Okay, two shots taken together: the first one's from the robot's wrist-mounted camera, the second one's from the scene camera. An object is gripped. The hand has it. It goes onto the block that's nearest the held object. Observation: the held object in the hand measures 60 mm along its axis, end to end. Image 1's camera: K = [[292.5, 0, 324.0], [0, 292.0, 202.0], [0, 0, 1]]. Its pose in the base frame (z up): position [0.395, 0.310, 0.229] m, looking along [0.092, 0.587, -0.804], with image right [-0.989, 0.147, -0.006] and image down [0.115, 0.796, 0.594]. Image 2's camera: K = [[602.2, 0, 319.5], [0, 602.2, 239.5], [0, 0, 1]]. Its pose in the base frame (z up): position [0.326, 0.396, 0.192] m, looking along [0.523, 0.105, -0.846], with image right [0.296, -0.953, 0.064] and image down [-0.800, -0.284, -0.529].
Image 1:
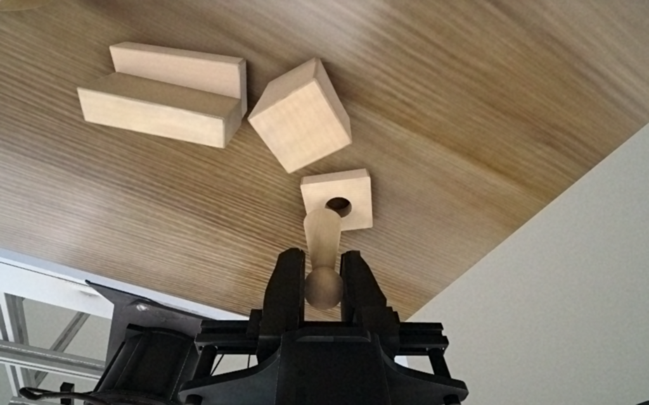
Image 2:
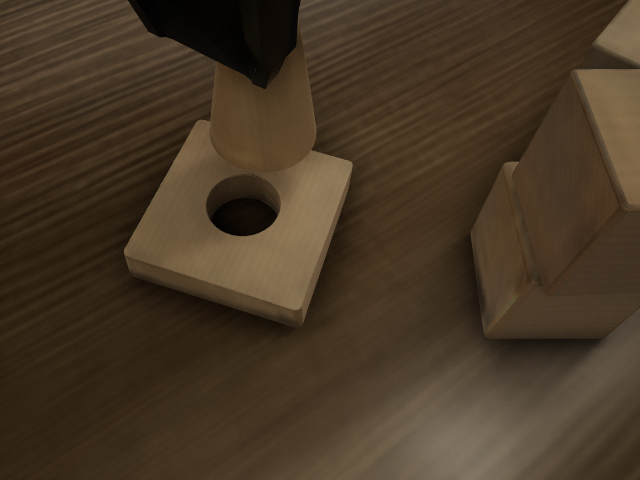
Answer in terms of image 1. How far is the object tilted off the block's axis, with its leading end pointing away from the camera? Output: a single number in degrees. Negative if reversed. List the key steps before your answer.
Leading end at (322, 223)
50 mm back along its center line: (323, 288)
If it were straight, that would be at (321, 288)
The difference has a component of 0.4 px closer to the camera
At about 1.27 px/mm, that's 0.4 / 1.27 = 0.3 mm
Its back end leans asin(0.3 / 50) = 0° that way
Answer: 0
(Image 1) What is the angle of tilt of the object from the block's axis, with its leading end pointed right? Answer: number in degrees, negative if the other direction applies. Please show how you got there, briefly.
Leading end at (322, 223)
50 mm back along its center line: (323, 288)
If it were straight, that would be at (321, 288)
The difference has a component of 1.8 px right
At about 2.01 px/mm, that's 1.8 / 2.01 = 0.9 mm
Its back end leans asin(0.9 / 50) = 1° that way, so its leading end points left
Answer: -1
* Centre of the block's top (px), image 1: (338, 207)
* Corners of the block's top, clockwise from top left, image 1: (299, 184), (370, 176), (373, 227), (311, 234)
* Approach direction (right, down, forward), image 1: [0.01, -0.59, 0.80]
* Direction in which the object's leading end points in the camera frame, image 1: [-0.01, -0.59, 0.81]
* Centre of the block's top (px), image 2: (244, 205)
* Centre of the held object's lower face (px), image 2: (263, 131)
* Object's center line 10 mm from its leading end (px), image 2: (262, 100)
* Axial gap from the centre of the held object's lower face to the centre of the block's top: 16.3 mm
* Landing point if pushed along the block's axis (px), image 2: (264, 175)
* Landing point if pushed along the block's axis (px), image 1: (323, 207)
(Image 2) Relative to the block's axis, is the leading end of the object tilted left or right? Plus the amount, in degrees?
0 deg
